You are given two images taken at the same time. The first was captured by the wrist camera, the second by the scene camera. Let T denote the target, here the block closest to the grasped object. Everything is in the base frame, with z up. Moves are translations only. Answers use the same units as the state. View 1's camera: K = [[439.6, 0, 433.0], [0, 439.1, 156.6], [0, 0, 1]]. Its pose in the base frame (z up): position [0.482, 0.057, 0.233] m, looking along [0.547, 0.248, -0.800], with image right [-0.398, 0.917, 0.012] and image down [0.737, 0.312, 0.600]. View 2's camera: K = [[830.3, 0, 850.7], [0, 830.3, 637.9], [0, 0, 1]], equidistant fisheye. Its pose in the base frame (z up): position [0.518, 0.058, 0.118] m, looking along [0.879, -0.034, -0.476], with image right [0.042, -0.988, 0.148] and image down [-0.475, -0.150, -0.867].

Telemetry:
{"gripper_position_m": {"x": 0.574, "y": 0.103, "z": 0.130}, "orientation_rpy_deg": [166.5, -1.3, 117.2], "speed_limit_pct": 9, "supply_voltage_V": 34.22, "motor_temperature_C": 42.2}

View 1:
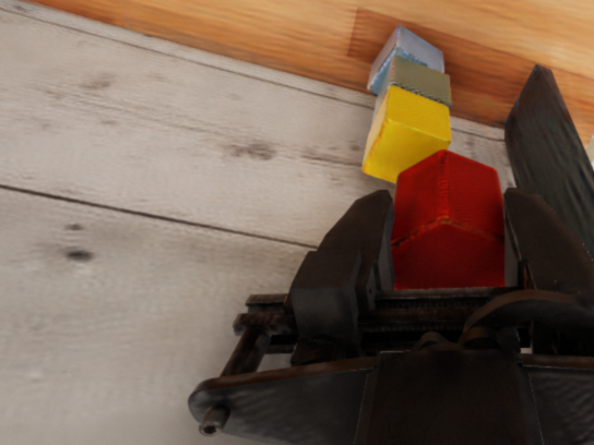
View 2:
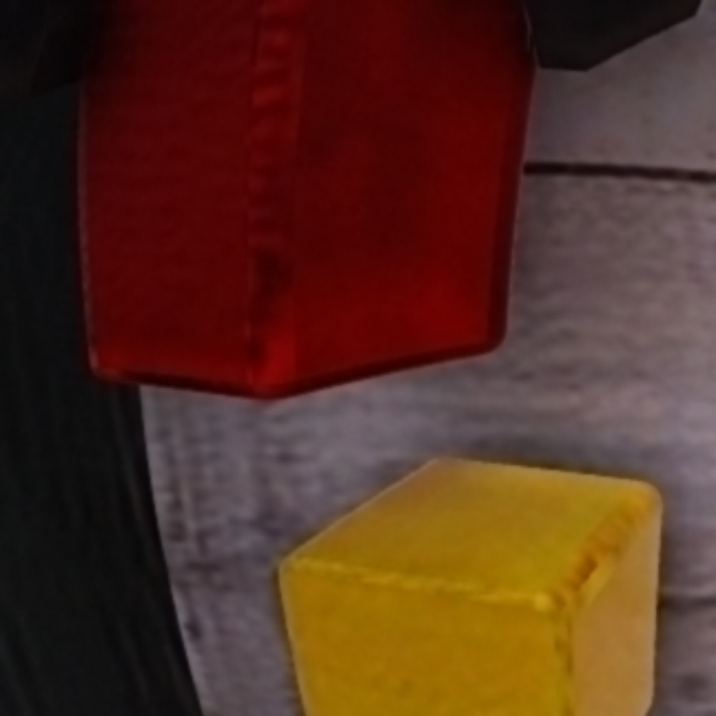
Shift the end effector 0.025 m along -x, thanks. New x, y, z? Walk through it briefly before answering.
Now at {"x": 0.574, "y": 0.103, "z": 0.130}
Move by {"x": -0.025, "y": 0.000, "z": 0.000}
x: 0.574 - 0.025 = 0.549
y: 0.103 + 0.000 = 0.103
z: 0.130 + 0.000 = 0.130
Answer: {"x": 0.549, "y": 0.103, "z": 0.130}

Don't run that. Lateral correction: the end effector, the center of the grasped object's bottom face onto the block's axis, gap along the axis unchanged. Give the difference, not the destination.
{"x": 0.002, "y": -0.018, "z": 0.000}
